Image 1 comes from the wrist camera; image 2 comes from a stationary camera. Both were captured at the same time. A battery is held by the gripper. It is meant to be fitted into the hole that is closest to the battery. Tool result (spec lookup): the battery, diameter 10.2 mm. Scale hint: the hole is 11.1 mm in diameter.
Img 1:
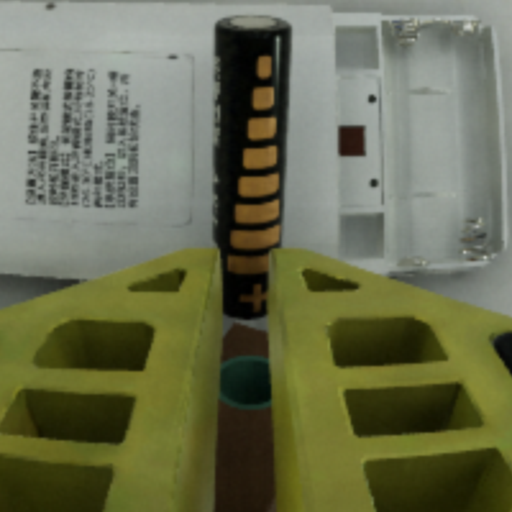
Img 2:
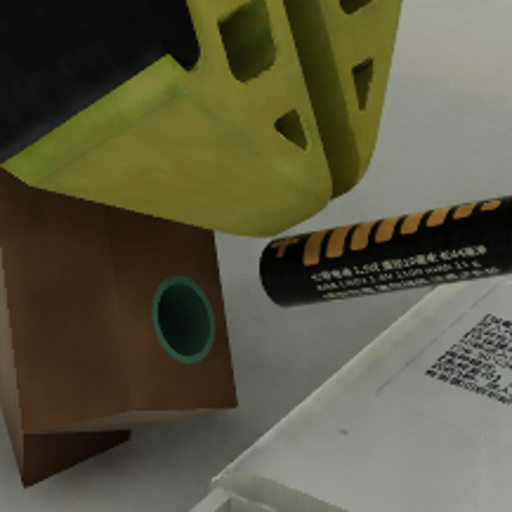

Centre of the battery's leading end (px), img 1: (245, 307)
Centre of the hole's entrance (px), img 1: (250, 381)
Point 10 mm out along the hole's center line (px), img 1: (250, 339)
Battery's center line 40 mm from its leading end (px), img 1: (252, 55)
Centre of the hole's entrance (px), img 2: (184, 319)
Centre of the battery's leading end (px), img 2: (274, 274)
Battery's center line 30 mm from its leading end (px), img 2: (446, 245)
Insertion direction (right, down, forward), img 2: [-0.65, 0.22, 0.72]
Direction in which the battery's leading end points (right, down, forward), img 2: [-0.67, 0.16, 0.72]
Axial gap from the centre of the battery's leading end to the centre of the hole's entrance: 19.3 mm
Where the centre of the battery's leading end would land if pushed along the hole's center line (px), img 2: (179, 299)
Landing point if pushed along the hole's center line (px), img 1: (245, 393)
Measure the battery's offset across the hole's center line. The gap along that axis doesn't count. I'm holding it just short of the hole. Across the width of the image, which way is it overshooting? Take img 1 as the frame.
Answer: To the left.
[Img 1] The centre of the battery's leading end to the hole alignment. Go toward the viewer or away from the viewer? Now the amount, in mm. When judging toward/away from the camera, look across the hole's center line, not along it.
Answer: Away, 2.9 mm
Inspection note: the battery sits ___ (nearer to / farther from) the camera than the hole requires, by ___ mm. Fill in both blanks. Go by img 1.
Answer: Nearer to, 2.9 mm
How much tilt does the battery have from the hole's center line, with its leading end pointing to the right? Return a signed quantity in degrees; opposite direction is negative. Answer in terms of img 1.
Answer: -1
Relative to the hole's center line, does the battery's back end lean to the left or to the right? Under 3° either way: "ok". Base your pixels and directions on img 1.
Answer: ok
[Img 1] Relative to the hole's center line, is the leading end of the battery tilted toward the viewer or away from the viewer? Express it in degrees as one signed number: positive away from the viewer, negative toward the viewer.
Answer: -4
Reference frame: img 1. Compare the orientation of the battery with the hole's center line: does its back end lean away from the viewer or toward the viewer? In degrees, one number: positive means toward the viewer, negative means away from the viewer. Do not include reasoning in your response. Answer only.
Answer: -4
